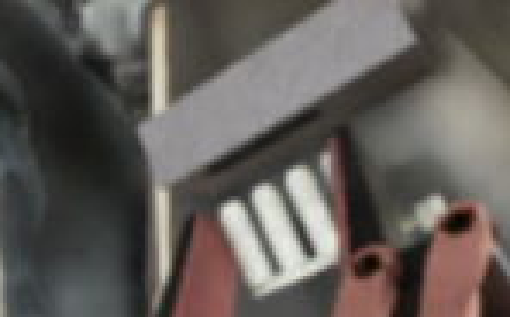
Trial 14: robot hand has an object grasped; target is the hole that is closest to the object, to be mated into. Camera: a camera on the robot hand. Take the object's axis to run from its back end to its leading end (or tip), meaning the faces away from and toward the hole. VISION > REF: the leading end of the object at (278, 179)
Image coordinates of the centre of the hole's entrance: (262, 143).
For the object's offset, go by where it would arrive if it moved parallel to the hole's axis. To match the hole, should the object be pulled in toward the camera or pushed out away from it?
Pushed out

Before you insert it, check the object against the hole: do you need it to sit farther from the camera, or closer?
Farther

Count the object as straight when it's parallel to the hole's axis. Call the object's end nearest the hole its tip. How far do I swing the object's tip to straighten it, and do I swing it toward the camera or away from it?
4°, away from the camera

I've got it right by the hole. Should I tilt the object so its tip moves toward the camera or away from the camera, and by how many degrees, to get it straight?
Tip away from the camera, 4°
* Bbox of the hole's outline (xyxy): [205, 109, 321, 174]
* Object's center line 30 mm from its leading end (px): (315, 266)
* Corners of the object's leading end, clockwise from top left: (215, 209), (337, 145), (344, 147), (226, 208)
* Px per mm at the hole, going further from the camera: 0.9
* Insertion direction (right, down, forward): [-0.39, -0.90, 0.21]
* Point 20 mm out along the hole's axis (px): (283, 192)
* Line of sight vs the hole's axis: 71°
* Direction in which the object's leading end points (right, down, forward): [-0.40, -0.91, 0.15]
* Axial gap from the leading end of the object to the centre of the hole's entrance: 2.00 cm
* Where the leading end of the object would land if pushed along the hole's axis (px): (255, 124)
